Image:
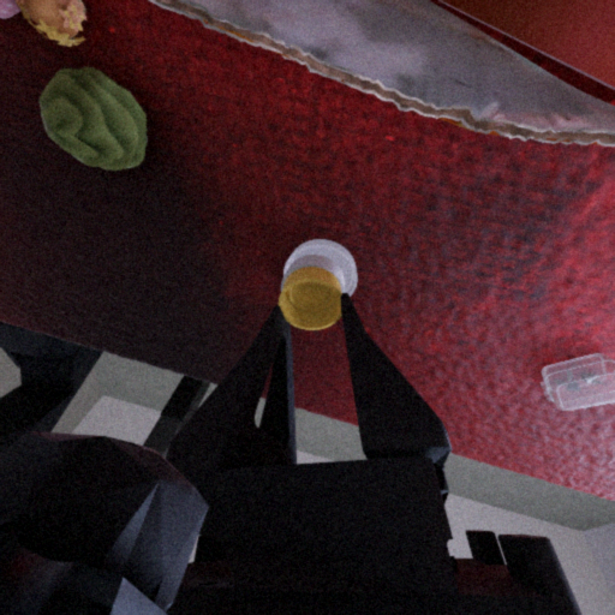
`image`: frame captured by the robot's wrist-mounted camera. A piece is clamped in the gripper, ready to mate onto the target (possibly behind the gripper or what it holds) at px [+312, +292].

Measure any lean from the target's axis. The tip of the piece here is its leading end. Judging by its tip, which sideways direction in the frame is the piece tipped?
Left

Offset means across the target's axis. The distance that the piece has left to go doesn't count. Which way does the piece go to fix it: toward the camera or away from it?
Away from the camera, 5 mm.

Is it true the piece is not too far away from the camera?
Yes

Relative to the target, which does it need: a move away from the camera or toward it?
away
